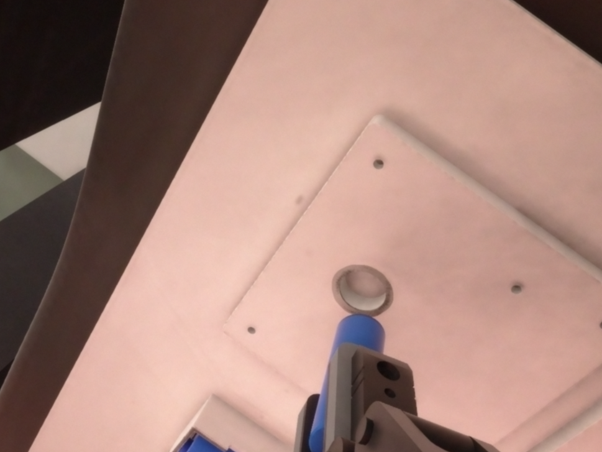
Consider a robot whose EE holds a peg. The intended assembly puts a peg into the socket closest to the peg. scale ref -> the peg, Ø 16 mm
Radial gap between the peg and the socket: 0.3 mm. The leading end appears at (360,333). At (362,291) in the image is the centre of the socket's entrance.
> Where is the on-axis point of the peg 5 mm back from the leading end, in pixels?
(359,343)

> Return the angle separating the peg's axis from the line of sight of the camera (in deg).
36 deg

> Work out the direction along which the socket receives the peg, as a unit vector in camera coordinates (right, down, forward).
[0.29, -0.44, 0.85]

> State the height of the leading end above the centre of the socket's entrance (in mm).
23.7 mm

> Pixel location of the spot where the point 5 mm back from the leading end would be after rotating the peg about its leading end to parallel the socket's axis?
(357,343)

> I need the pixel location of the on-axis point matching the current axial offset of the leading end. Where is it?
(347,331)

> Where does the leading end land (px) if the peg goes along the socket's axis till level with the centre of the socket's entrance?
(374,293)

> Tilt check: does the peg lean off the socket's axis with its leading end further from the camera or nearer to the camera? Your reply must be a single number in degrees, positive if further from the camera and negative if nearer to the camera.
4

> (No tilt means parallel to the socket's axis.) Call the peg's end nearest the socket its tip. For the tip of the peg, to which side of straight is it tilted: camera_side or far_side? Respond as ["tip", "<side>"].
["tip", "far_side"]

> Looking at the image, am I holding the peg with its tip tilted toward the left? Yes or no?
Yes

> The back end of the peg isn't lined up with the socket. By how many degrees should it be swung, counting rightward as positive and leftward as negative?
-5°

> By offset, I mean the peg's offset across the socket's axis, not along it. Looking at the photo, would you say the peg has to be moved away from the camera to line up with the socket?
Yes
